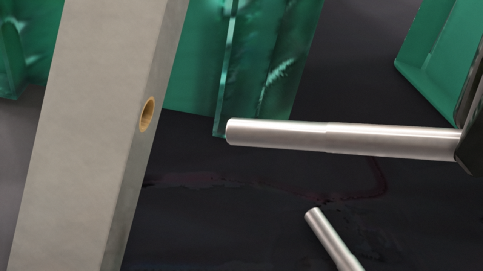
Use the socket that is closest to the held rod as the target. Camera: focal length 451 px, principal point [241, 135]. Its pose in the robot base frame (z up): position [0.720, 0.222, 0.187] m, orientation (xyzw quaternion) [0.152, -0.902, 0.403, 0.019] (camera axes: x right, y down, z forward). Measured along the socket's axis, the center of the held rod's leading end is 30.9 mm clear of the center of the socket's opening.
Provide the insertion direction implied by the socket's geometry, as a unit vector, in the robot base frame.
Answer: [1.00, 0.00, 0.00]
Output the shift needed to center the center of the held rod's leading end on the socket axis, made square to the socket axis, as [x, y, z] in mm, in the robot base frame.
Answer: [0.0, 1.6, -2.5]
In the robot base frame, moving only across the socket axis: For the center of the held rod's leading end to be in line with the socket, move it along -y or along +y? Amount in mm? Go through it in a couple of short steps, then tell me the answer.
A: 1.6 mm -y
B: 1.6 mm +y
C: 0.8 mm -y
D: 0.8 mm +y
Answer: Move down in the image ≈ 2.9 mm, along [0.00, 0.68, -0.73]
Move farther from the camera ≈ 0.5 mm, along [0.00, -0.73, -0.68]
y: 2.9 × 0.68 + 0.5 × -0.73 = 1.6 mm
Final answer: B
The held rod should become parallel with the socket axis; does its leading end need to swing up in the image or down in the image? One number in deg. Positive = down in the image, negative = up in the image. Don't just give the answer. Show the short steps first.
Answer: Leading end at [229, 131]
50 mm back along its center line: [373, 140]
If it were straight, that would be at [364, 172]
The difference has a component of 31.7 px up in the image
At about 2.94 px/mm, that's 31.7 / 2.94 = 10.8 mm
Its back end leans asin(10.8 / 50) = 12° that way, so its leading end points down in the image
Final answer: -12
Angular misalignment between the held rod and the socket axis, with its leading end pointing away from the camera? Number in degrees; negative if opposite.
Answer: 13
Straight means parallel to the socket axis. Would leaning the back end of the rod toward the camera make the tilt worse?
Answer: Yes
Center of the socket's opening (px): [147, 114]
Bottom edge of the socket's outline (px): [142, 129]
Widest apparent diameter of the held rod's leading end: 27 px
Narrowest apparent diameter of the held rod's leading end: 9 px
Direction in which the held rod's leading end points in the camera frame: [-0.95, -0.06, 0.29]
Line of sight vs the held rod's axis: 71 degrees
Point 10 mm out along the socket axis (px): [172, 122]
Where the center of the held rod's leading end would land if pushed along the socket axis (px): [149, 106]
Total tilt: 18 degrees
